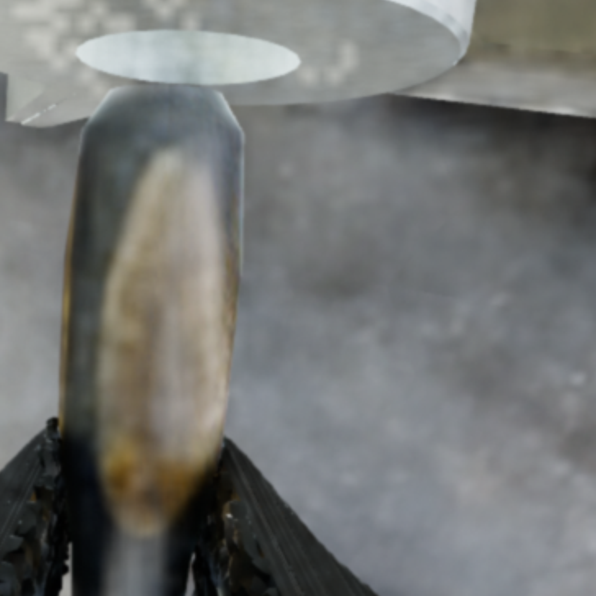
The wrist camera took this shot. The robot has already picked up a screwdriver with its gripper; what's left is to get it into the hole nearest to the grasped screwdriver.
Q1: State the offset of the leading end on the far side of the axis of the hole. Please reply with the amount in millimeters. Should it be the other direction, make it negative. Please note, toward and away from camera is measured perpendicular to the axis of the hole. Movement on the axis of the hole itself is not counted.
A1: +6.3
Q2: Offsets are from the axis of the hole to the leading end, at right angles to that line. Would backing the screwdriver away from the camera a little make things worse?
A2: Yes
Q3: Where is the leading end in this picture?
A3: (166, 86)
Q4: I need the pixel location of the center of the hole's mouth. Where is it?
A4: (185, 62)
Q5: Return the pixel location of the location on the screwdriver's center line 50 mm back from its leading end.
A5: (136, 450)
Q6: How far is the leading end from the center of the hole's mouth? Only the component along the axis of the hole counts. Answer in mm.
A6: 1.7 mm
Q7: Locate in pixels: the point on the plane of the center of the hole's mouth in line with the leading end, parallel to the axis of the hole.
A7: (167, 72)
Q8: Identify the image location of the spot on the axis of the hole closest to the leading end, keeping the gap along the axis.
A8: (184, 76)
